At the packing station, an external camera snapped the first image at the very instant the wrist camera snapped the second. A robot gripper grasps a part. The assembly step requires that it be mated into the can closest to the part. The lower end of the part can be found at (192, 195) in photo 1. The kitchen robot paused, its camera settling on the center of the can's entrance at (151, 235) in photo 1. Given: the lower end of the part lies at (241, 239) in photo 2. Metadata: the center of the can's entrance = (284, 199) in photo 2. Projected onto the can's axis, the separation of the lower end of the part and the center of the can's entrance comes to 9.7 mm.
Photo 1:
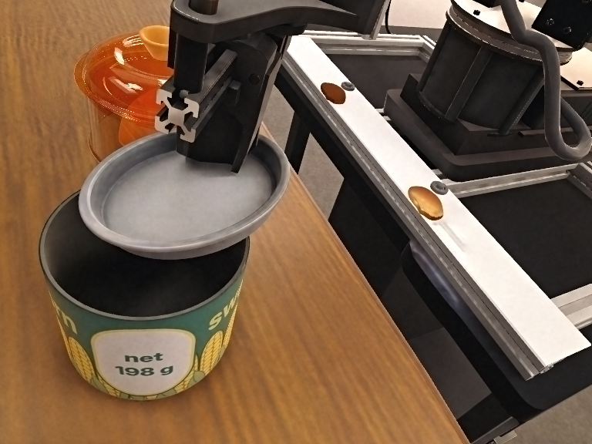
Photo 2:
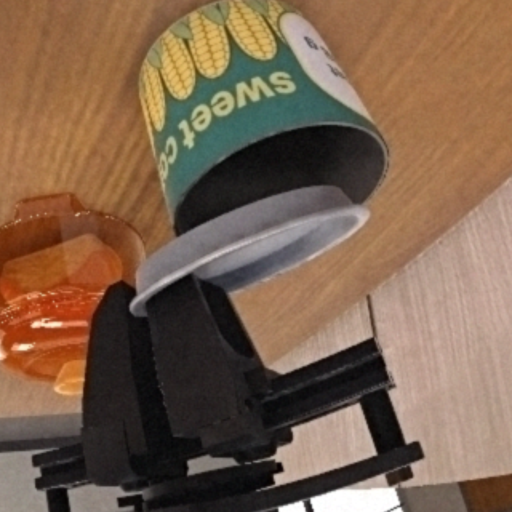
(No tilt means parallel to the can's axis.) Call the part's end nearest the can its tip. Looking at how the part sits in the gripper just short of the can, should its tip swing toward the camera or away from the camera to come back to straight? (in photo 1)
Its tip should swing 6° away from the camera.
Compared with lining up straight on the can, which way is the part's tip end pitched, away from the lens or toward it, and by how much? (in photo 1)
Toward the lens, 6°
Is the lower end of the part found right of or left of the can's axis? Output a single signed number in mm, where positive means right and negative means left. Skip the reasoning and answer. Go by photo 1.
12.6
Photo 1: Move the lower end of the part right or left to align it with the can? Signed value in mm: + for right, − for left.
-12.6
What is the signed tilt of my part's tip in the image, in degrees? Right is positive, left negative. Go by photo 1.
14°
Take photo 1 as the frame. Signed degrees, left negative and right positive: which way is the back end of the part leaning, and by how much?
-14°
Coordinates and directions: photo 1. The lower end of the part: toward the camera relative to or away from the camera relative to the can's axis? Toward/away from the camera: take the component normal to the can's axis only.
away
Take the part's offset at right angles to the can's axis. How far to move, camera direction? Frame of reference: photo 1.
9.6 mm toward the camera.
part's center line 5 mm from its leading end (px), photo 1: (189, 183)
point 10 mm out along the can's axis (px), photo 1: (151, 214)
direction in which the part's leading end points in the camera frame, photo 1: [0.04, 0.75, 0.67]
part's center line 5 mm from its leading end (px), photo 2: (248, 256)
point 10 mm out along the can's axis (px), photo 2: (296, 229)
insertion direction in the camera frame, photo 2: [-0.25, -0.81, 0.53]
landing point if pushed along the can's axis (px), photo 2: (231, 209)
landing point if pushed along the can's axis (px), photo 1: (190, 216)
